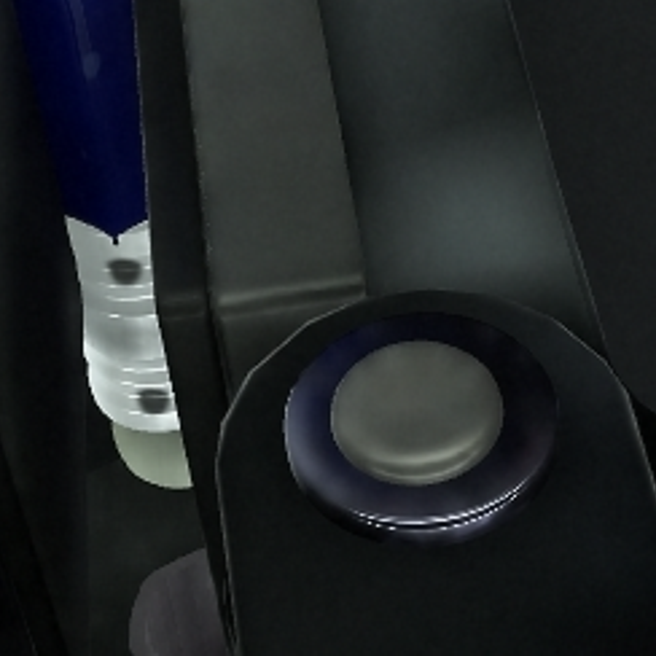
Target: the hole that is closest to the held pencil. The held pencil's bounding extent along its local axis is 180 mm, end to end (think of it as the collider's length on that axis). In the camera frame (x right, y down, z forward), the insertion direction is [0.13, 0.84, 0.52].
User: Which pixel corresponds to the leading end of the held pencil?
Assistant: (187, 464)

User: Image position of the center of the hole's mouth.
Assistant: (229, 611)

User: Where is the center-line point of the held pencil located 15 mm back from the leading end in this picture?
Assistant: (135, 219)

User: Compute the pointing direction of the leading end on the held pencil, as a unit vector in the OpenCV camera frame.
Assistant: [0.12, 0.80, 0.59]

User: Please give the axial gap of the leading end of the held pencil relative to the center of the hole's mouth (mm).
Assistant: 7

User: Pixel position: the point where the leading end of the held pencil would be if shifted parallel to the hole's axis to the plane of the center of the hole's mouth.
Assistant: (209, 567)

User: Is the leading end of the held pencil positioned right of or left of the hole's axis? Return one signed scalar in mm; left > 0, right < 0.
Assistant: 0

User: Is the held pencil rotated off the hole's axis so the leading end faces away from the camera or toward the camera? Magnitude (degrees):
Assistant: 5° away

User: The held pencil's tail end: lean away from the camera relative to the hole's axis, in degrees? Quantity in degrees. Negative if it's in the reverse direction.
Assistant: -5

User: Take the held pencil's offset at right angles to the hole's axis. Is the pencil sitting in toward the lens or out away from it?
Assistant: out
